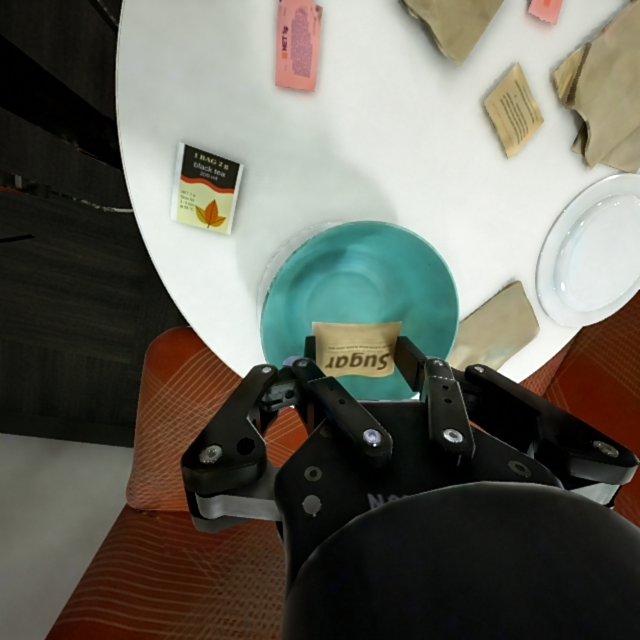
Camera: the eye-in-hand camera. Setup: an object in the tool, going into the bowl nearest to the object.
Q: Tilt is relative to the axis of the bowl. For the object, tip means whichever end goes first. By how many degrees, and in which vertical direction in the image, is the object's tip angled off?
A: 4° up
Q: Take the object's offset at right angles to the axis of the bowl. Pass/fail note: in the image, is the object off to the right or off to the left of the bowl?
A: Off to the left
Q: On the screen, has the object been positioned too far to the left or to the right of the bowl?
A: It has been positioned too far to the left.
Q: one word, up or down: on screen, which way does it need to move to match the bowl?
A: up
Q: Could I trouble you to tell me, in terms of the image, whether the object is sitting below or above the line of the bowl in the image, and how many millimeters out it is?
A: Below, 8 mm
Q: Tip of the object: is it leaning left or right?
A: Right.
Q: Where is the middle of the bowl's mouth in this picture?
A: [366, 331]
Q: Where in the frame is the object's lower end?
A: [354, 352]
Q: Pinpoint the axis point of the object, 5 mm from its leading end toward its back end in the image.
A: [355, 355]
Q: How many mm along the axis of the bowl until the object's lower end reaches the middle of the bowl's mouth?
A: 20 mm
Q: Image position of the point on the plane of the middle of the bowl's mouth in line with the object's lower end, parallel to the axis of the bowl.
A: [347, 342]
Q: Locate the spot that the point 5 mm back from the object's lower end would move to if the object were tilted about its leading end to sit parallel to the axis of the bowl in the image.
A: [356, 355]
